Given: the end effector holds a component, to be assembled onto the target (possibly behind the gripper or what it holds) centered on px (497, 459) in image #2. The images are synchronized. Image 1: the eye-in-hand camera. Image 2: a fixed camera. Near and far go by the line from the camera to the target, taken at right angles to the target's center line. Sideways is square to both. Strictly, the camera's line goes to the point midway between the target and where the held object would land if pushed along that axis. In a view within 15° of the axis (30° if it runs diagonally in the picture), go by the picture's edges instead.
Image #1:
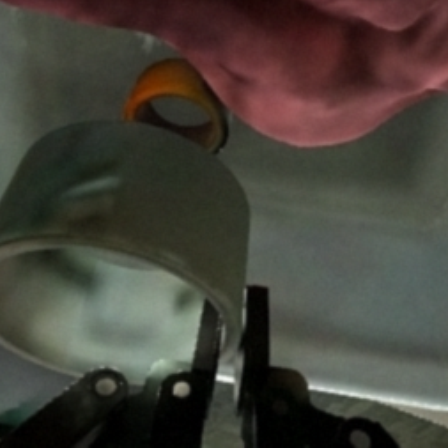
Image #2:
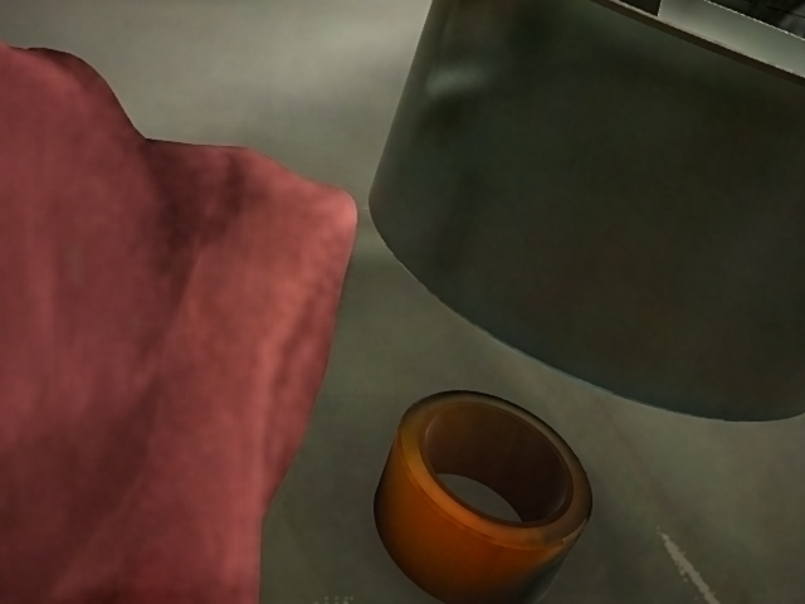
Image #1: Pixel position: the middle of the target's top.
[175, 127]

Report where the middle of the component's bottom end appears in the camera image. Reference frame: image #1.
[134, 210]

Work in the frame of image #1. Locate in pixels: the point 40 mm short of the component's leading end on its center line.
[107, 308]

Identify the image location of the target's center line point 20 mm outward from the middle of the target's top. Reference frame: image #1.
[165, 156]

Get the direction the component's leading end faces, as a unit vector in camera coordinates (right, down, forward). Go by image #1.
[0.08, -0.70, 0.71]

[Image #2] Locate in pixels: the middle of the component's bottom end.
[595, 268]

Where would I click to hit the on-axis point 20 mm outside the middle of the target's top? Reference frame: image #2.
[527, 392]

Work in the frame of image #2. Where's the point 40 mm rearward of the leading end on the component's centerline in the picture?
[703, 55]

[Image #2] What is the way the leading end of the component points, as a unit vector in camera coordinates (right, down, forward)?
[-0.31, 0.82, 0.47]

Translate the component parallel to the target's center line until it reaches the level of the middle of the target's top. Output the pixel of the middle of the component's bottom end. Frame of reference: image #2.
[500, 474]

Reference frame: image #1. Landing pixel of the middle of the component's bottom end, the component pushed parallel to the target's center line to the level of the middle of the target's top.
[165, 124]

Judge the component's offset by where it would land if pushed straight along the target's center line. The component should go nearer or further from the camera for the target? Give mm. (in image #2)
Further, 4.0 mm.

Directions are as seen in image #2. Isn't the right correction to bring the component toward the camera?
No

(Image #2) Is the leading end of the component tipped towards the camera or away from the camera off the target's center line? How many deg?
towards, 4°

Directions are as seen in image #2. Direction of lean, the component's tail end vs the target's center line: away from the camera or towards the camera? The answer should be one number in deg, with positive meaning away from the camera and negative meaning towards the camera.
4

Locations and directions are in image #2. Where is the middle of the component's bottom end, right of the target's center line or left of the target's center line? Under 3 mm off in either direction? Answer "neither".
neither

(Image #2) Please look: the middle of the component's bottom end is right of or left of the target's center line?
right

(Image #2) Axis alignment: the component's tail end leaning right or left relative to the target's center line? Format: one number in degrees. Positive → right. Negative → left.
2

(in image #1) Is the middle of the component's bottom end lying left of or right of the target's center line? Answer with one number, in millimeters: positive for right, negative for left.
-4.4
